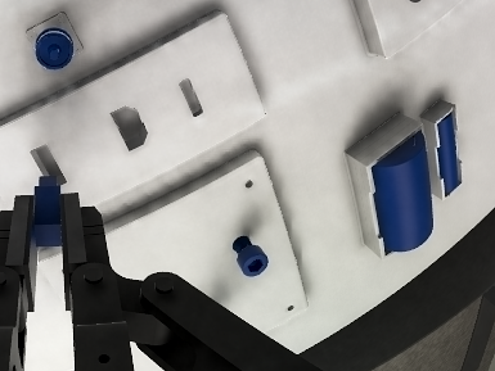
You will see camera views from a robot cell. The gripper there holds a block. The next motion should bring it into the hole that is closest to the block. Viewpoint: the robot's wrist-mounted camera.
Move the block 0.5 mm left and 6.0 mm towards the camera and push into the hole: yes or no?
No. Swing the block's rear end 5° towards the camera, pivoting on its leading end. Turn it 25° counterclockwise, as seen from its rear end. Then make that move, and guide it straight in.
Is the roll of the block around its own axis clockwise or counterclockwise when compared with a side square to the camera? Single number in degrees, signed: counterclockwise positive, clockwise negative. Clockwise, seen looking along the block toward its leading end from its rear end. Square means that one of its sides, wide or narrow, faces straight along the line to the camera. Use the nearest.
+3
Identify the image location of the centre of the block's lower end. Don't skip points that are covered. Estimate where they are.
(48,196)
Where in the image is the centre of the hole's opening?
(48,167)
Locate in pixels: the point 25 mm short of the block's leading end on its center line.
(48,234)
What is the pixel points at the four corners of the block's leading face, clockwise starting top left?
(39,176), (56,175), (57,214), (41,215)
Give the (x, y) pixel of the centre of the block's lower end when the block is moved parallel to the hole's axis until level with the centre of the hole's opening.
(49,180)
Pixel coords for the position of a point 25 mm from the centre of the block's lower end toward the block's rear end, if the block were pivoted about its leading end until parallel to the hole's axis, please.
(47,229)
